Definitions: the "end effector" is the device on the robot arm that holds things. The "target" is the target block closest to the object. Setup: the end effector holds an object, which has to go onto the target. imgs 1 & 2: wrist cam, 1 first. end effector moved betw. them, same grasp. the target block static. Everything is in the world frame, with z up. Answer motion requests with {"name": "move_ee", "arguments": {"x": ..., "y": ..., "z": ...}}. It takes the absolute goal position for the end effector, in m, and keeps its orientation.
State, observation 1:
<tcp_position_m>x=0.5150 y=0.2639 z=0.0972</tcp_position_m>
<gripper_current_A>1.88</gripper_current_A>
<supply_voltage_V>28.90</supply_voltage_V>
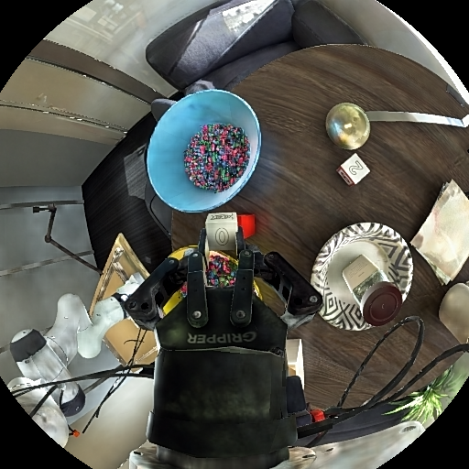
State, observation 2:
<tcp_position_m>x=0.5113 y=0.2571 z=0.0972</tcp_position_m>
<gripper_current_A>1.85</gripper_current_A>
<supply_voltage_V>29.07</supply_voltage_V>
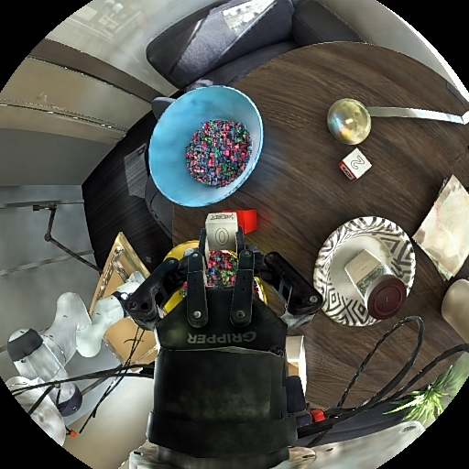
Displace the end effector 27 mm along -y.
{"name": "move_ee", "arguments": {"x": 0.5113, "y": 0.2301, "z": 0.0972}}
